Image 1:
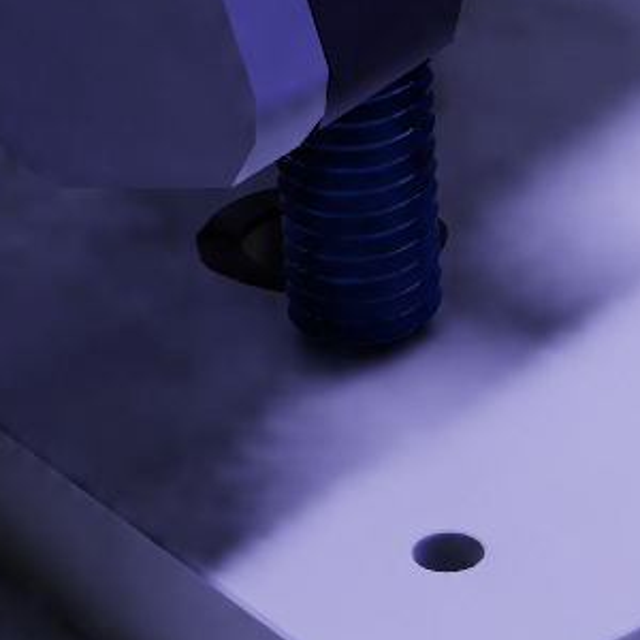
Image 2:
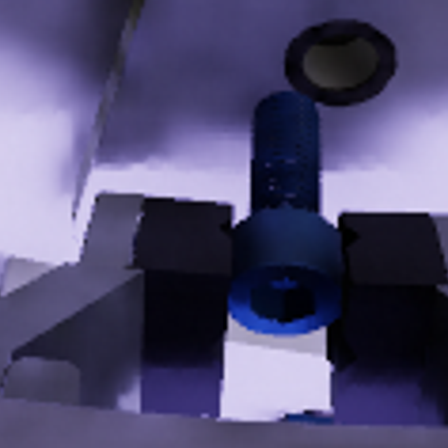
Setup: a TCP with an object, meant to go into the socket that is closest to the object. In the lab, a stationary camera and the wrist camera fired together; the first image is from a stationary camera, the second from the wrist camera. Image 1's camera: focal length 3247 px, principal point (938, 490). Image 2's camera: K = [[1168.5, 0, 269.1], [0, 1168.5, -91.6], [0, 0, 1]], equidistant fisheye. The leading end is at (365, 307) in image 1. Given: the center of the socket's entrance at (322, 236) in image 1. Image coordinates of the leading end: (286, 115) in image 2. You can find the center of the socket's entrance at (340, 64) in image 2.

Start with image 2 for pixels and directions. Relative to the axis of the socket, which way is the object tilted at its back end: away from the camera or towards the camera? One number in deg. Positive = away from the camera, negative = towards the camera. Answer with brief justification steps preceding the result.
If it were straight, the object would be seen about 42° from end-on
It's seen about 43° from end-on
Its back end leans 43 - 42 = 1° away from the camera, so its leading end points towards the camera
Final answer: 1
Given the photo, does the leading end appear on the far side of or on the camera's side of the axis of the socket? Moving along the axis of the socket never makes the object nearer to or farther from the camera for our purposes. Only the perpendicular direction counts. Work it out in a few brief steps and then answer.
Image 2: leading end at (286, 115), socket at (340, 64)
Image 1: leading end at (365, 307), socket at (322, 236)
Let g be the gap along the axis, d the offset away from image 2's camera, and s the offset to the right in image 2
s ≈ -7.0 mm
In image 2 it looks 5.2 mm out along the axis: 0.65 g + 0.76 d + 0.03 s = 5.2
In image 1 it looks -3.8 mm out along the axis: 0.89 g - 0.24 d + 0.4 s = -3.8
Solving: g = 0.6 mm, d = 6.6 mm
Final answer: far side
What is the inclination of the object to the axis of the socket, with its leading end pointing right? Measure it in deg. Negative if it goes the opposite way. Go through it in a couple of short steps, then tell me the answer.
Leading end at (286, 115)
20 mm back along its center line: (284, 243)
If it were straight, that would be at (296, 241)
The difference has a component of 12.3 px left
At about 9.45 px/mm, that's 12.3 / 9.45 = 1.3 mm
Its back end leans asin(1.3 / 20) = 4° that way, so its leading end points right
Final answer: 4
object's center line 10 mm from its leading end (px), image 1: (355, 140)
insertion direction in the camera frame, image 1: [-0.06, 0.85, 0.53]
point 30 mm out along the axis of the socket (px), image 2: (368, 261)
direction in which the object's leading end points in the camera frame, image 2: [0.02, -0.55, 0.84]
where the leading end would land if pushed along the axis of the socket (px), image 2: (286, 112)
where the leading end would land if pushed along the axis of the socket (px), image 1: (365, 318)
